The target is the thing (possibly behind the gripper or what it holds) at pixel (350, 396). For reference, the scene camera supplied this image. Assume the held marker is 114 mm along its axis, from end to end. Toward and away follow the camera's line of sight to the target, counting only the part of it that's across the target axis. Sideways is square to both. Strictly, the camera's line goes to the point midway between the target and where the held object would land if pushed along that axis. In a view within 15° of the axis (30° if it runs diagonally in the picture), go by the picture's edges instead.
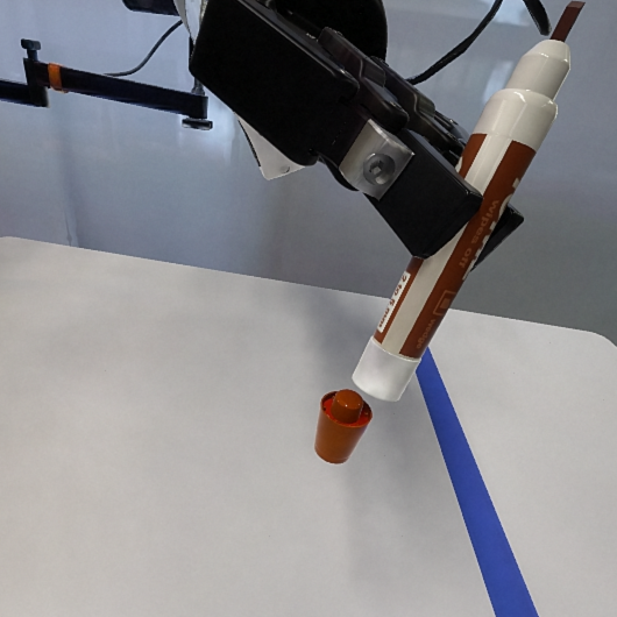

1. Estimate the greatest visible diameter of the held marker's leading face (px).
52 px
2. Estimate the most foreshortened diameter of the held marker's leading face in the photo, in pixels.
19 px
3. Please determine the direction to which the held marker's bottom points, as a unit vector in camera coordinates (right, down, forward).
[-0.31, 0.86, 0.41]
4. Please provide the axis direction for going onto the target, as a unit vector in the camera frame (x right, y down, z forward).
[-0.12, 0.80, 0.58]
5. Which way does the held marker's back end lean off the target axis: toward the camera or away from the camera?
away
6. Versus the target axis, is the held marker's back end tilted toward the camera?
no
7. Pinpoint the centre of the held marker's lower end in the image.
[375, 387]
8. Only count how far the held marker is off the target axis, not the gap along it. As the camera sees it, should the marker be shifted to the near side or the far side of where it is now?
the near side
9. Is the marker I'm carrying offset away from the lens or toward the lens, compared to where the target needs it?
It's offset away from the lens.
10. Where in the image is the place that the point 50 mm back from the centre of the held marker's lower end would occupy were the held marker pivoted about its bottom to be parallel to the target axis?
[426, 254]
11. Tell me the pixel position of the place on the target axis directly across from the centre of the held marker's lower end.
[352, 391]
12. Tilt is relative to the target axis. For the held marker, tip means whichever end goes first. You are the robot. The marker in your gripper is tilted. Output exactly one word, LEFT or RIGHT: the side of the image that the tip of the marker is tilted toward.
LEFT
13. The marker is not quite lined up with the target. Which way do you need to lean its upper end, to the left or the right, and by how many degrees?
To the left, 6°
